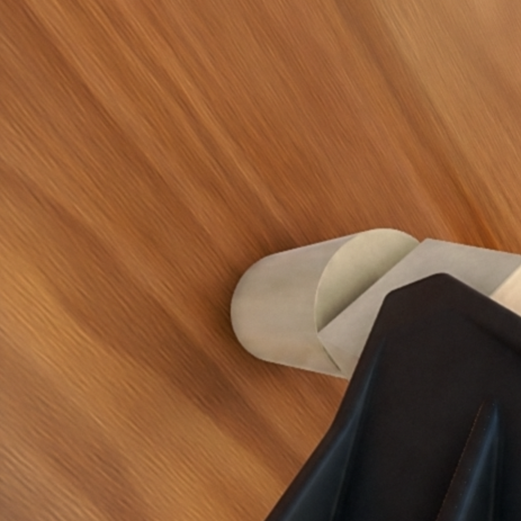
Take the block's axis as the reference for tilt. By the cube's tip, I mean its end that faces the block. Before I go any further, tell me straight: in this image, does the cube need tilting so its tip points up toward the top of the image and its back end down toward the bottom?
No
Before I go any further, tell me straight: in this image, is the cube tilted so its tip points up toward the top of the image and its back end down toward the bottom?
Yes
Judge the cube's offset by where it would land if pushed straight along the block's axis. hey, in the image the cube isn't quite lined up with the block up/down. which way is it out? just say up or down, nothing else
down
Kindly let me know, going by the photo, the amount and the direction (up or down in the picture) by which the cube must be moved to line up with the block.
Up, 5.6 mm
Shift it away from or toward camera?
Toward
